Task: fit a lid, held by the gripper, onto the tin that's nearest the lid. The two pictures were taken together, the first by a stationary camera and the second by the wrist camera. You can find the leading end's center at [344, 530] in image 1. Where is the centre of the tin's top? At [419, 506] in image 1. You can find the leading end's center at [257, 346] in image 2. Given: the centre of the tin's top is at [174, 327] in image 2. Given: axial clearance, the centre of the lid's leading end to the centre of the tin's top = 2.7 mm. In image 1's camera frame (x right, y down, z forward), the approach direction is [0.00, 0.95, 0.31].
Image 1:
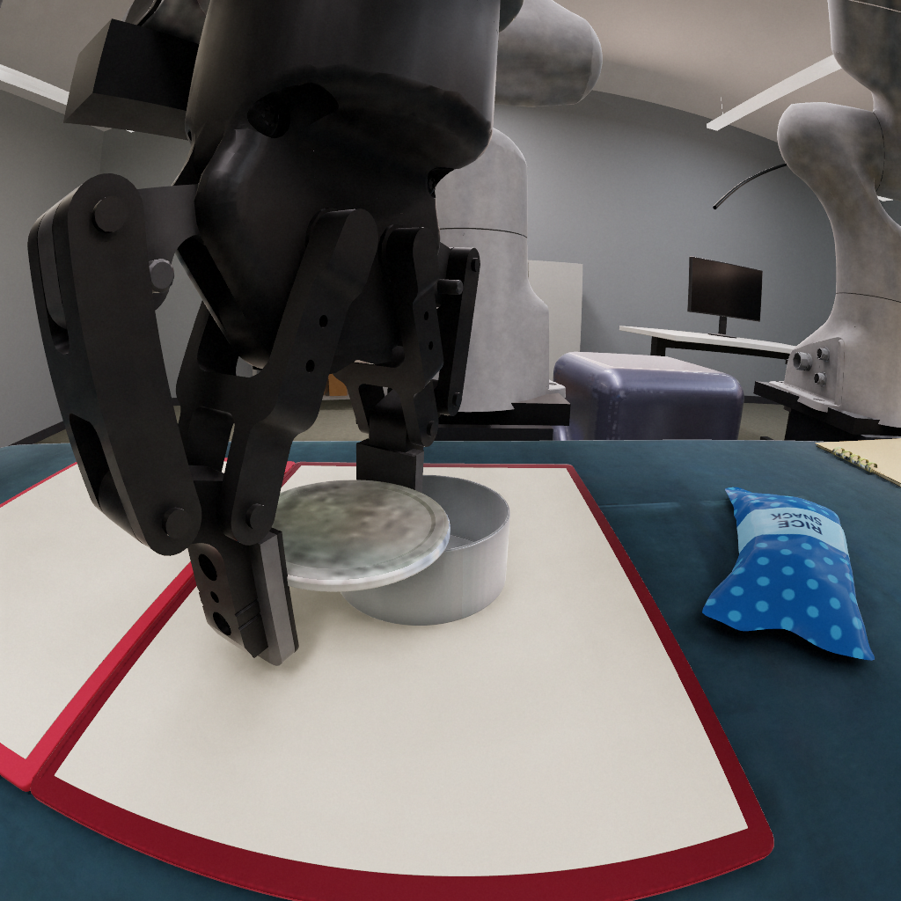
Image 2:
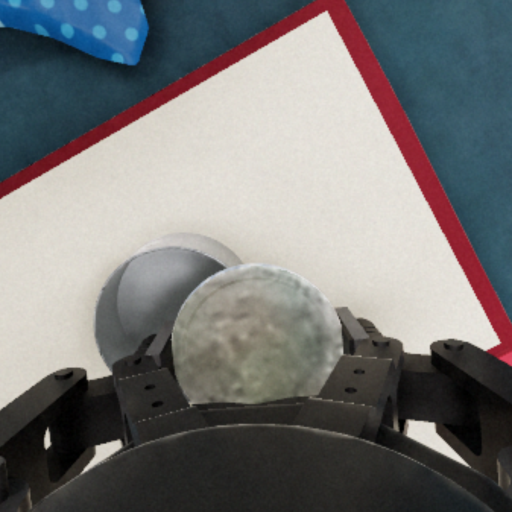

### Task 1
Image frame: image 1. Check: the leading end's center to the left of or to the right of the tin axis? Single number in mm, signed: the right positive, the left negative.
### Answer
-22.7
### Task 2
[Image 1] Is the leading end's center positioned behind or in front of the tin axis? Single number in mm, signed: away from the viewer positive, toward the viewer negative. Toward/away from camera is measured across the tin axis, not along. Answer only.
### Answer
-18.2
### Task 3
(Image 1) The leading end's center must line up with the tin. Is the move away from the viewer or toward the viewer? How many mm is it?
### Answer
Away, 18.2 mm
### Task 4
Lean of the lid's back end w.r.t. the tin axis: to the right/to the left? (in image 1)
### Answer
Right
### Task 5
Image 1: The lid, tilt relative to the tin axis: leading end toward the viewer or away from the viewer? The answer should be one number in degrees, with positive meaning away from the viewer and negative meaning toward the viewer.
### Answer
1
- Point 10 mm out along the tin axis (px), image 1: [418, 477]
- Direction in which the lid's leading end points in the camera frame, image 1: [-0.03, 0.95, 0.32]
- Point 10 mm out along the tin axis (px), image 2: [169, 339]
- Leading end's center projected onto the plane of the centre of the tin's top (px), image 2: [257, 343]
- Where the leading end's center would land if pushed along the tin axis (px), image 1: [344, 538]
